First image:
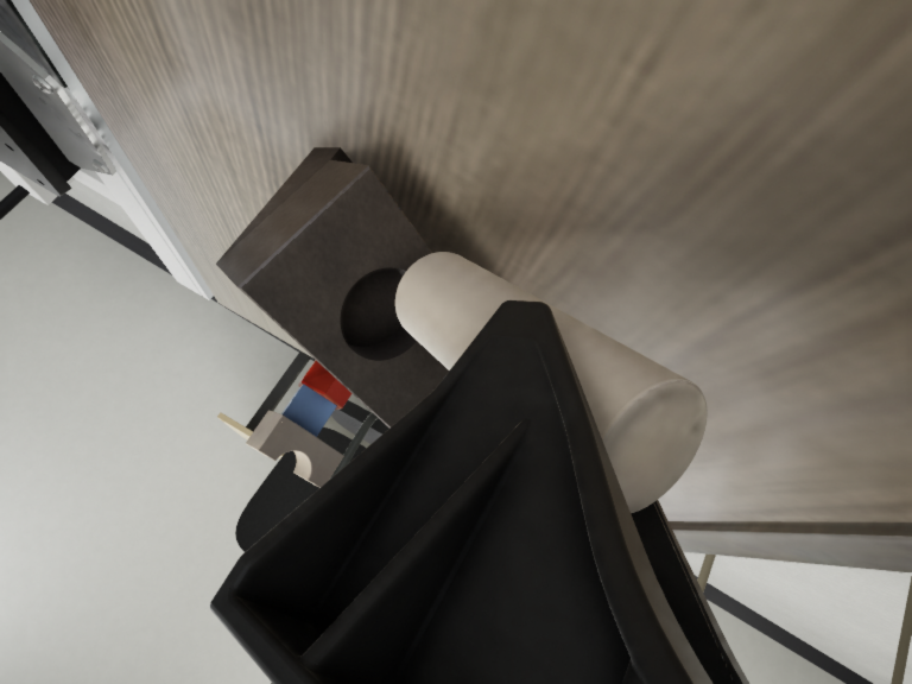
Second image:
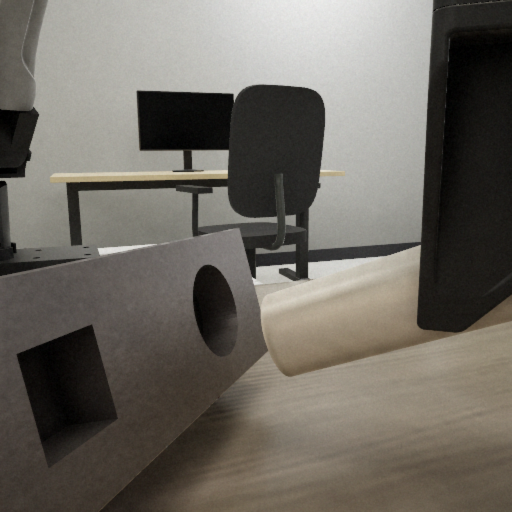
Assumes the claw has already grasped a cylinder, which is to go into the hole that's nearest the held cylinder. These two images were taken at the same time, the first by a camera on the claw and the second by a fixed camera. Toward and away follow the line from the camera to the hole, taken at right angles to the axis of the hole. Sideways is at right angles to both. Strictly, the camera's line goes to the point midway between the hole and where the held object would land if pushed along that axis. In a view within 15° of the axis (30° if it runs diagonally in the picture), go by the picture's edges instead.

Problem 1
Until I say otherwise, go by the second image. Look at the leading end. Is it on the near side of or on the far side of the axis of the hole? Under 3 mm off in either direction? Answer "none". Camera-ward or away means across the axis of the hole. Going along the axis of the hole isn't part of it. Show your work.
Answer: The second image: leading end at [280, 334], hole at [216, 310]
The first image: leading end at [438, 297], hole at [386, 315]
Let g be the gap along the axis, d the offset away from the second image's camera, and s the offset downward in the second image
s ≈ 12.6 mm
In the second image it looks 19.7 mm out along the axis: 0.9 g + 0.44 d - 0.02 s = 19.7
In the first image it looks 10.5 mm out along the axis: 0.51 g - 0.79 d + 0.35 s = 10.5
Solving: g = 19.7 mm, d = 5.0 mm
So: far side
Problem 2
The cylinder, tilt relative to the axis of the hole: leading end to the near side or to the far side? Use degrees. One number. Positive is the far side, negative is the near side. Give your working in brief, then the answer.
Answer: Leading end at [280, 334]
30 mm back along its center line: [363, 311]
If it were straight, that would be at [365, 319]
The difference has a component of 0.4 px to the near side
At about 0.58 px/mm, that's 0.4 / 0.58 = 0.7 mm
Its back end leans asin(0.7 / 30) = 1° that way, so its leading end points to the far side
So: 1
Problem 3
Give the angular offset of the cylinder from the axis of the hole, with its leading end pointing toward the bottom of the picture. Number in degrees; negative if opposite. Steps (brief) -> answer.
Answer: Leading end at [280, 334]
30 mm back along its center line: [363, 311]
If it were straight, that would be at [365, 319]
The difference has a component of 8.8 px toward the top of the picture
At about 3.12 px/mm, that's 8.8 / 3.12 = 2.8 mm
Its back end leans asin(2.8 / 30) = 5° that way, so its leading end points toward the bottom of the picture
So: 5
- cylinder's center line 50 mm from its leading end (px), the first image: [530, 363]
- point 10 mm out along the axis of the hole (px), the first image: [399, 323]
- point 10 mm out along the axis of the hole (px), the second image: [242, 304]
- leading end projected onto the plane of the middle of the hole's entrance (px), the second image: [229, 344]
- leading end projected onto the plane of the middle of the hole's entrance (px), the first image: [408, 282]
